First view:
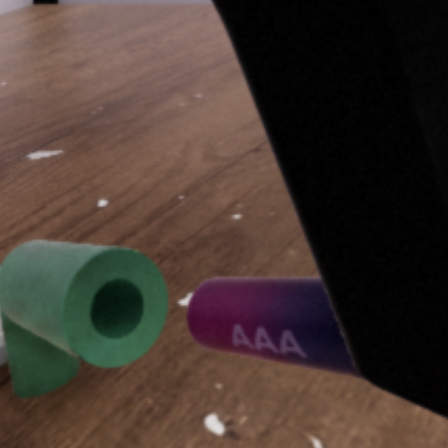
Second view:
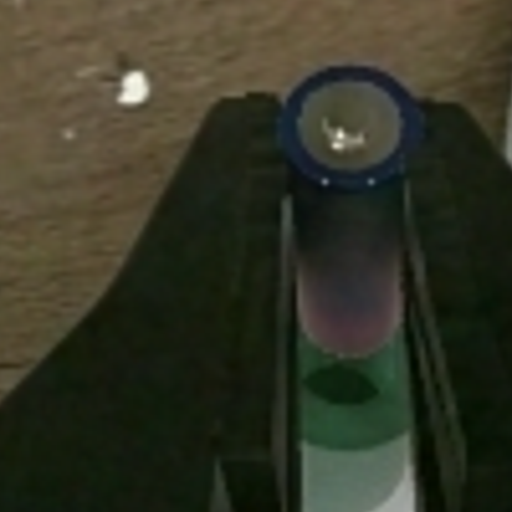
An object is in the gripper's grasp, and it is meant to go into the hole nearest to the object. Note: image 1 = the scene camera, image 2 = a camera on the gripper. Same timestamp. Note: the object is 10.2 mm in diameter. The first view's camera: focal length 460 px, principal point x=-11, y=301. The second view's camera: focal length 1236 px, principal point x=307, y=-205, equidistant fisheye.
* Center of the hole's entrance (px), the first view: x=117, y=309
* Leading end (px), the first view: x=211, y=313
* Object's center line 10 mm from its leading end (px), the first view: x=278, y=319
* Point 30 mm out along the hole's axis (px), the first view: x=253, y=351
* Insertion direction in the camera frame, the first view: [-0.31, -0.16, 0.94]
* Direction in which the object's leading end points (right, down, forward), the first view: [-0.35, -0.05, 0.94]
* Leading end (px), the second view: x=350, y=311
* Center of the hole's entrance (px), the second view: x=345, y=360
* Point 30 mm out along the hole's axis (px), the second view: x=366, y=252
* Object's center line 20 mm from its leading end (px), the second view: x=350, y=242
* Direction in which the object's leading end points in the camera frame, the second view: [0.03, 0.67, 0.75]
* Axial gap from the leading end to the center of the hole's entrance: 22.8 mm
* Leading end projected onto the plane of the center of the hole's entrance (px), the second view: x=336, y=386
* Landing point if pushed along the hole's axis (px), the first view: x=118, y=291
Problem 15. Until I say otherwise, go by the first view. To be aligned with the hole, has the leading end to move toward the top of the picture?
No
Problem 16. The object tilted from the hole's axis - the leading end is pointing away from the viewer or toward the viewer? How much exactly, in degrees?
0°
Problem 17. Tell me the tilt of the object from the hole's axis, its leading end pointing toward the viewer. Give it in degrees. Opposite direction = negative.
0
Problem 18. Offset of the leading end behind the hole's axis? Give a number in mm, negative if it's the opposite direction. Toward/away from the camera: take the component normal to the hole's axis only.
-1.0
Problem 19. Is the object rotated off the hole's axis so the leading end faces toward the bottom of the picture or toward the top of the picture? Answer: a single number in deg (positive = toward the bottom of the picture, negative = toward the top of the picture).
7
